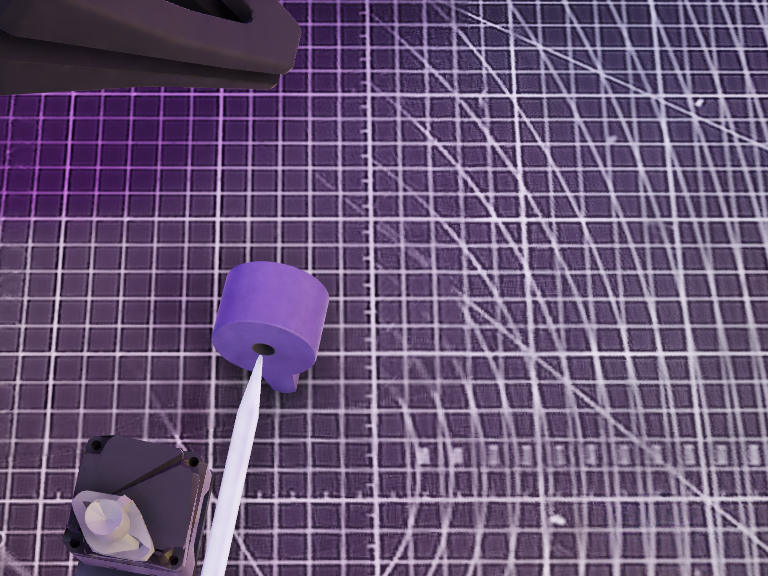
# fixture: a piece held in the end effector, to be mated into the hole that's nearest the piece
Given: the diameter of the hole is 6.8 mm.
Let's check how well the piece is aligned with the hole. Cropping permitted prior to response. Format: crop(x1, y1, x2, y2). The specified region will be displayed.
crop(200, 290, 330, 420)
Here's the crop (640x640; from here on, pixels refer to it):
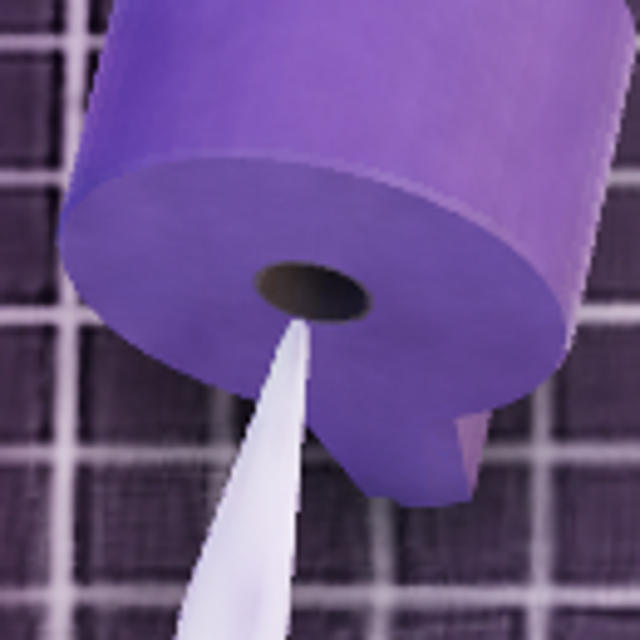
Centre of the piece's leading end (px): [299, 322]
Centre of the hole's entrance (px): [313, 292]
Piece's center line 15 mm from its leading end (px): [249, 553]
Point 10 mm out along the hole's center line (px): [279, 436]
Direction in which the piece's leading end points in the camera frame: [0.17, -0.90, 0.40]
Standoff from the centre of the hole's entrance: 0.3 cm
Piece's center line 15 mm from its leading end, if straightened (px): [248, 540]
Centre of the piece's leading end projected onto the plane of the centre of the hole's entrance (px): [309, 279]
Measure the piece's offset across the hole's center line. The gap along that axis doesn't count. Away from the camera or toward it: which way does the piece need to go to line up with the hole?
away
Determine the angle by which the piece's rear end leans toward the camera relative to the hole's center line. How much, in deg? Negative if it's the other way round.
-7
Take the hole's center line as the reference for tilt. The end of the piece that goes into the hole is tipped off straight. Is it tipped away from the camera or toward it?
toward
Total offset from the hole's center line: 0.2 cm
